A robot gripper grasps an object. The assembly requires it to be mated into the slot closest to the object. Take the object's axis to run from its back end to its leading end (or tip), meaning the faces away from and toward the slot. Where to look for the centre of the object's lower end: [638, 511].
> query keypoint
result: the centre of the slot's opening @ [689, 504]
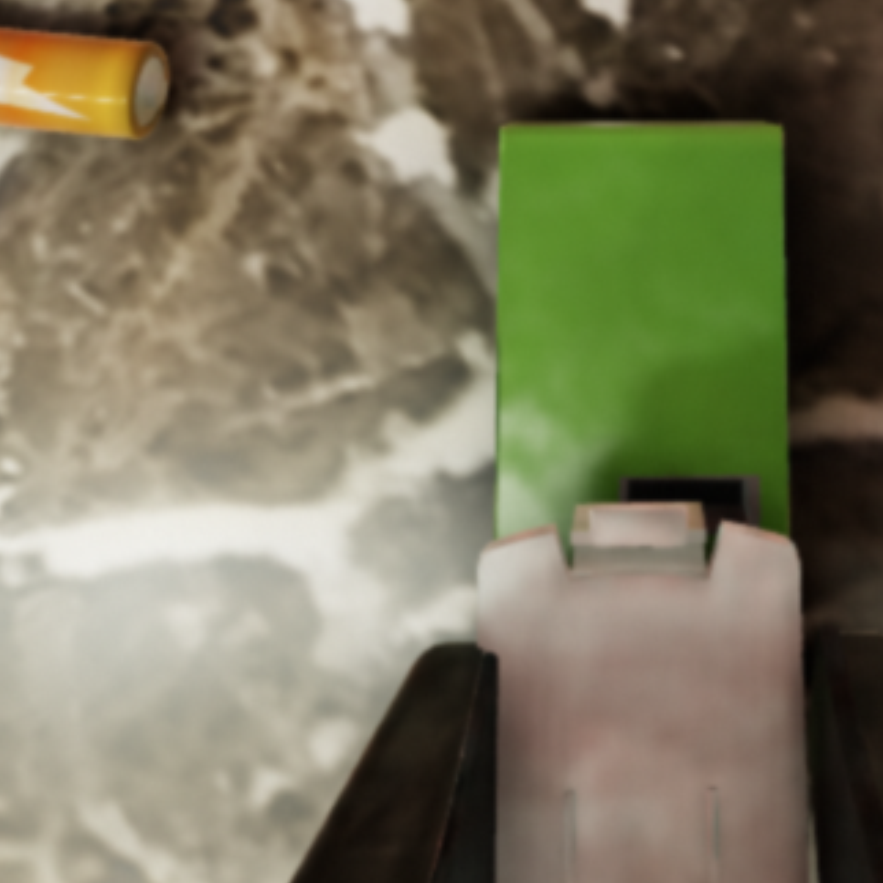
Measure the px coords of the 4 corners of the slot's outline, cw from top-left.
[629, 480], [749, 479], [750, 528], [629, 530]

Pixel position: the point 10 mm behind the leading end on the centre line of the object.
[638, 559]

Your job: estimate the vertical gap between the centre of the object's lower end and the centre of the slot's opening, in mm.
11.0

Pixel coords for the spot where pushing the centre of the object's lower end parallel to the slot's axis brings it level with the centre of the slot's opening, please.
[636, 467]

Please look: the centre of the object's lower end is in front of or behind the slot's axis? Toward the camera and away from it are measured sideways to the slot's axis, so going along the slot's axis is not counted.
in front

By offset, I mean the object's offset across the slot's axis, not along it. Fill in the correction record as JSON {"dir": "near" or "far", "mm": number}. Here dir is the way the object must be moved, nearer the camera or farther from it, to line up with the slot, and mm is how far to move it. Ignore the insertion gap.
{"dir": "far", "mm": 4.0}

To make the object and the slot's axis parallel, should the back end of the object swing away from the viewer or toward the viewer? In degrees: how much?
1 deg away
